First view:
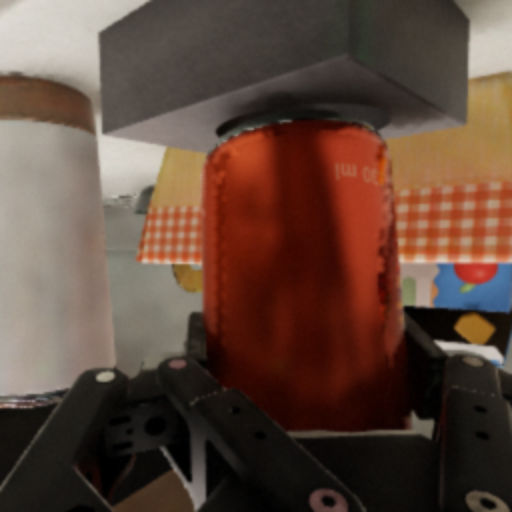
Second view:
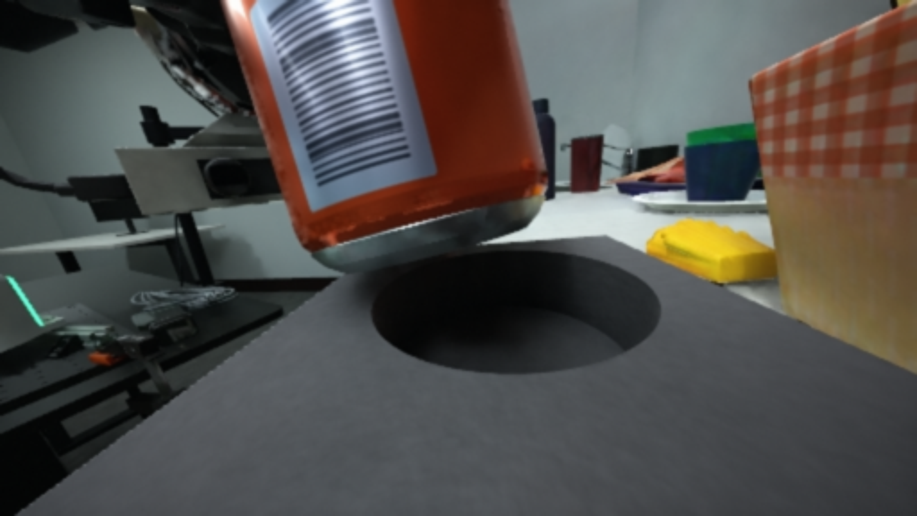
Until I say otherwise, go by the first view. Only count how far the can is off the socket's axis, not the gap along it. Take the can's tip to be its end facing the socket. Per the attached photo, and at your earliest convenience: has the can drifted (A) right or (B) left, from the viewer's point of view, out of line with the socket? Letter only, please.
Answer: B
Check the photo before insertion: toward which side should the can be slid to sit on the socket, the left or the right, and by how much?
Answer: The right, 3.6 mm
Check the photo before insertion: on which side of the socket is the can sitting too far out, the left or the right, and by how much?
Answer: The left, 3.6 mm
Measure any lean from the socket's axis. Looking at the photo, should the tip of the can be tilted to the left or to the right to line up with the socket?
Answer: To the right.
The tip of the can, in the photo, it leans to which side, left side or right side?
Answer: left
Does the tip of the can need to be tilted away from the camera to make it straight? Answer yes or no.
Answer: no
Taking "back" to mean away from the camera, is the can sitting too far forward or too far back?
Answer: too far forward
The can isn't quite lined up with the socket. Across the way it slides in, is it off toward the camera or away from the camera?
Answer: toward
